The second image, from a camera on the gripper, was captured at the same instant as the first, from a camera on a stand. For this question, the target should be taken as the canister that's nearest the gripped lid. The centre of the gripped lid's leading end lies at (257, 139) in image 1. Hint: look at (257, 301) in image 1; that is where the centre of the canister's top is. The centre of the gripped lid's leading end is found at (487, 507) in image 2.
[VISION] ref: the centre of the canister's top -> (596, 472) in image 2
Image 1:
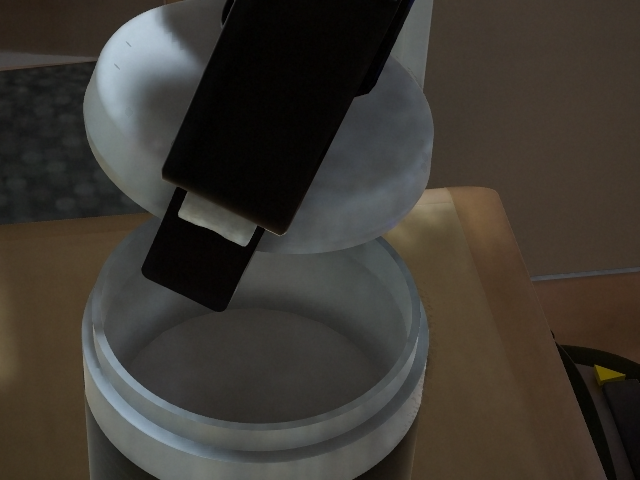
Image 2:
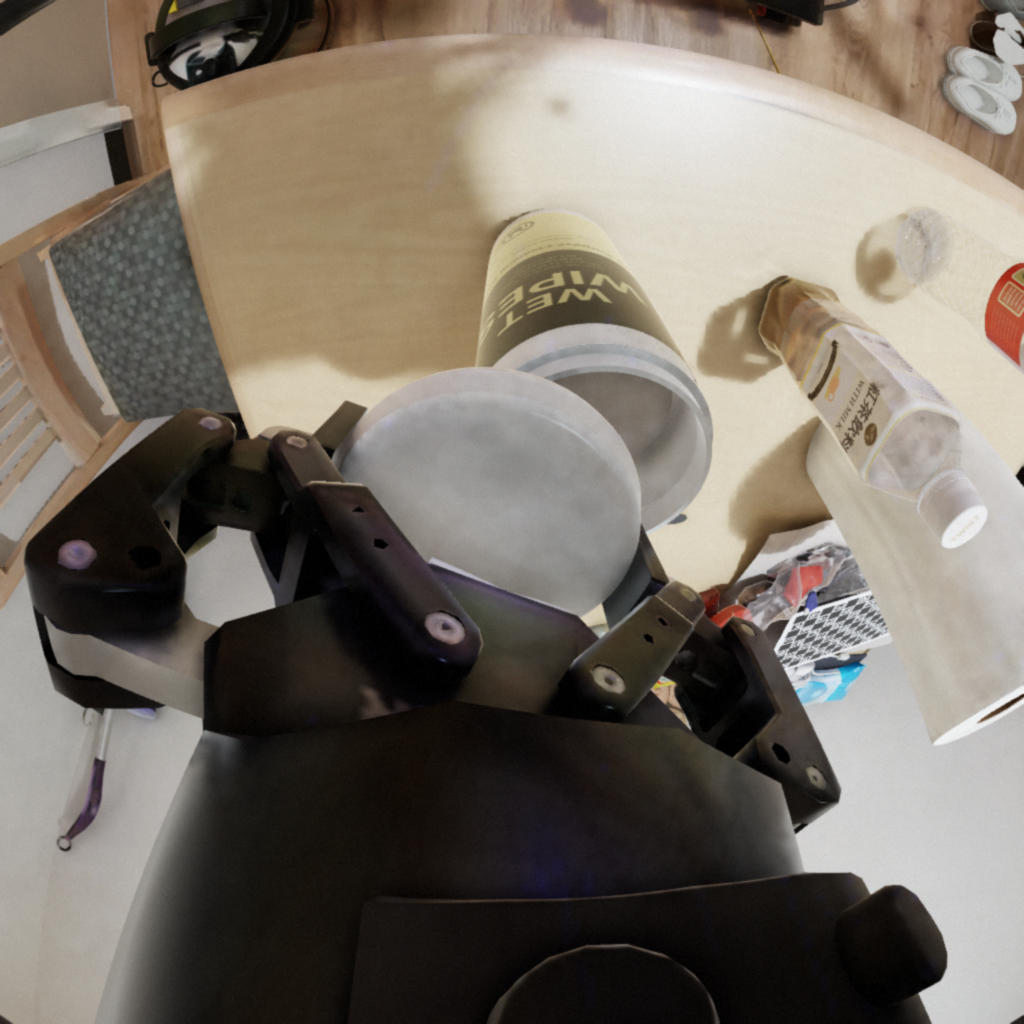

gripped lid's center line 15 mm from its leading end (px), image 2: (482, 541)
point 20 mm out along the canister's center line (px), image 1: (258, 239)
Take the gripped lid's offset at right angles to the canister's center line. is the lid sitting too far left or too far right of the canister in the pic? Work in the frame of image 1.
too far left
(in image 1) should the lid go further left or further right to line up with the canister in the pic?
further right
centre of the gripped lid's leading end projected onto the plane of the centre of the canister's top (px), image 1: (255, 204)
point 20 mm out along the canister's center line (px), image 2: (603, 517)
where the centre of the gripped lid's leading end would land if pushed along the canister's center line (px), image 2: (490, 459)
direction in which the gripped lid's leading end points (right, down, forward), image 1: [-0.21, 0.76, 0.62]
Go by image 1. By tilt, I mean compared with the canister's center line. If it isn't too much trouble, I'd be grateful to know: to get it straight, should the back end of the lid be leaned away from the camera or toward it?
Toward
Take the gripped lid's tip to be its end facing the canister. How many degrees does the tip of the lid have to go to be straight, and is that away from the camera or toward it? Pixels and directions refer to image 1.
4°, away from the camera
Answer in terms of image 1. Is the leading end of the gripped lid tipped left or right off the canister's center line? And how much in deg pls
left, 10 degrees
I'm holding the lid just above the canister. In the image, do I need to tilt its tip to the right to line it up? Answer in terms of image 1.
Yes
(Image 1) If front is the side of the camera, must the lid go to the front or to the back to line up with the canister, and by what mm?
To the front, 34.3 mm.
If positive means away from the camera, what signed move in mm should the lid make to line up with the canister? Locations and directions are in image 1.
-34.3 mm
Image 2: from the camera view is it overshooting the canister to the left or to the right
to the left
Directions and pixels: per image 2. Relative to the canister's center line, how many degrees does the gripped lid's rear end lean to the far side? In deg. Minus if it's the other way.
-10
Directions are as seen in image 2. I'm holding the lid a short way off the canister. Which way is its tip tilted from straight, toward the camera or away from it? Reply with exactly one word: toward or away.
away
